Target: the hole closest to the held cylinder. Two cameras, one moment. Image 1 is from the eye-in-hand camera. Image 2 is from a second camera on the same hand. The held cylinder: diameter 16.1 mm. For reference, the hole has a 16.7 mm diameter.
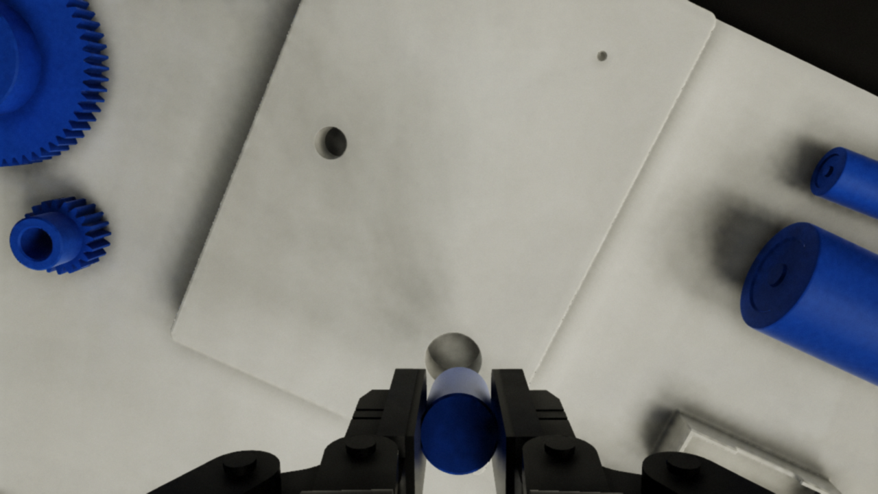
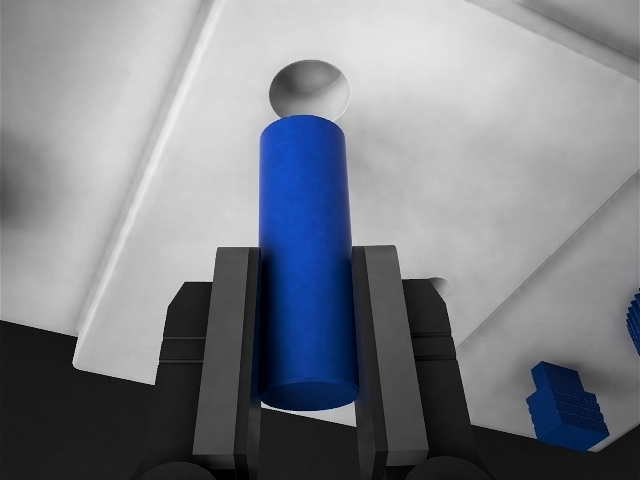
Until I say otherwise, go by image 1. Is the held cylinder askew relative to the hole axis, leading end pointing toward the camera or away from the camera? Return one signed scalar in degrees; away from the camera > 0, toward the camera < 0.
15

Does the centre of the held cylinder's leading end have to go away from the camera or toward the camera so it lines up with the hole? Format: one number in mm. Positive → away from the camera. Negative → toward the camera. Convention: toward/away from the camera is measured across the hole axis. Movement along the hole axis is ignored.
-3.3

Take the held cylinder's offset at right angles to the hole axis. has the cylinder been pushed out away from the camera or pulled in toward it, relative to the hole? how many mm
pushed out away from the camera, 3.3 mm
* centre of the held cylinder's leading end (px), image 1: (459, 396)
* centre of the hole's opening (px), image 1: (453, 359)
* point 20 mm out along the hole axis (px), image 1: (451, 385)
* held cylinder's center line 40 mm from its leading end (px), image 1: (458, 425)
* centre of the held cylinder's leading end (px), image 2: (302, 140)
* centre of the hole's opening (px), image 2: (309, 95)
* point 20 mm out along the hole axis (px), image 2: (314, 156)
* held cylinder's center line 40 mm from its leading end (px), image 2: (307, 340)
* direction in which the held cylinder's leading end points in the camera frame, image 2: [-0.03, -0.87, 0.49]
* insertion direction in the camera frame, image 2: [-0.05, -0.72, 0.69]
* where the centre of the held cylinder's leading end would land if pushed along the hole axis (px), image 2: (299, 81)
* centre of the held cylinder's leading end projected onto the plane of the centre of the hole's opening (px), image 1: (460, 370)
